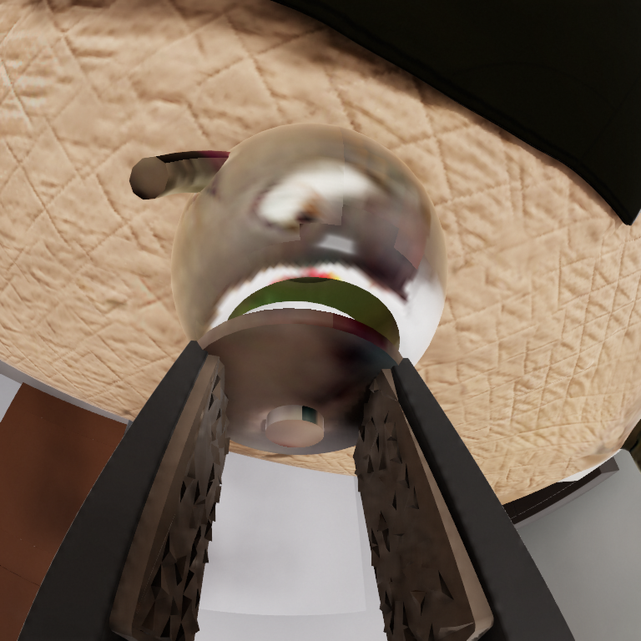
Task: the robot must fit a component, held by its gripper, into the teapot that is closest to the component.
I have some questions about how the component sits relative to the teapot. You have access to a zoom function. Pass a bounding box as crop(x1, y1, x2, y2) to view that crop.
crop(90, 130, 470, 510)
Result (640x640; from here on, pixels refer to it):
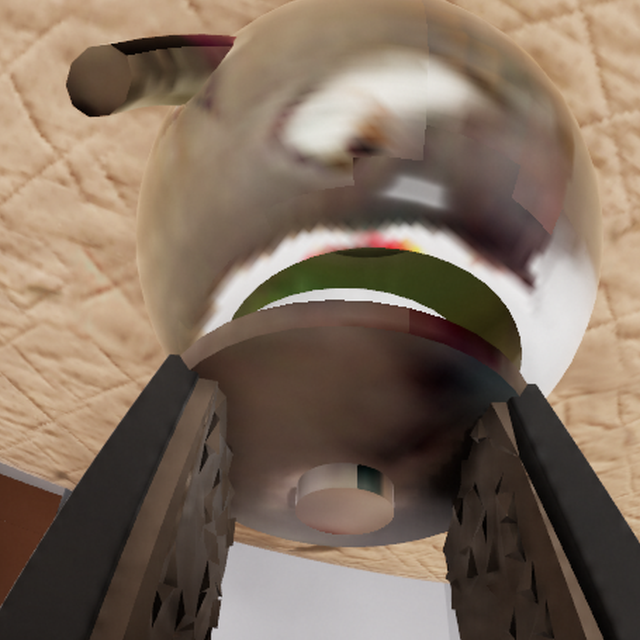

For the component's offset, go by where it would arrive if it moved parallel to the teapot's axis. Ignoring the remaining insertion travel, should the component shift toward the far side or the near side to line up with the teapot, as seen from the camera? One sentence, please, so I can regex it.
It should shift toward the near side.

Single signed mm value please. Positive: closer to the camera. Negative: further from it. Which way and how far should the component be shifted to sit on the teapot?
1.9

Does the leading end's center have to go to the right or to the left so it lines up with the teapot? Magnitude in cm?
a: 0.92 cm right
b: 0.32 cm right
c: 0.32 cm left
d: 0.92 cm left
b

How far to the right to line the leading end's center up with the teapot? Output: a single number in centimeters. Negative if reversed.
0.32

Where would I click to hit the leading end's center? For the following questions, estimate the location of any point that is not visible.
(348, 395)

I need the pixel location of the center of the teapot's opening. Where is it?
(372, 376)

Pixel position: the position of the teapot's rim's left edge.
(223, 375)

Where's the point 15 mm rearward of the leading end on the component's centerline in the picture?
(345, 494)

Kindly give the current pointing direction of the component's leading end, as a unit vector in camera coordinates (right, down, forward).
[-0.02, -0.65, 0.76]

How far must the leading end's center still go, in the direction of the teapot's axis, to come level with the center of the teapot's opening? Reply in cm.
0.16 cm

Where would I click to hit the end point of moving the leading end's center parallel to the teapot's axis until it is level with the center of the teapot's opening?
(348, 387)

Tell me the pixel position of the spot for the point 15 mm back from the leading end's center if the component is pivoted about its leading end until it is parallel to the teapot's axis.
(346, 493)

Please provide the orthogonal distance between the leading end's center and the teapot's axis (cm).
0.37 cm
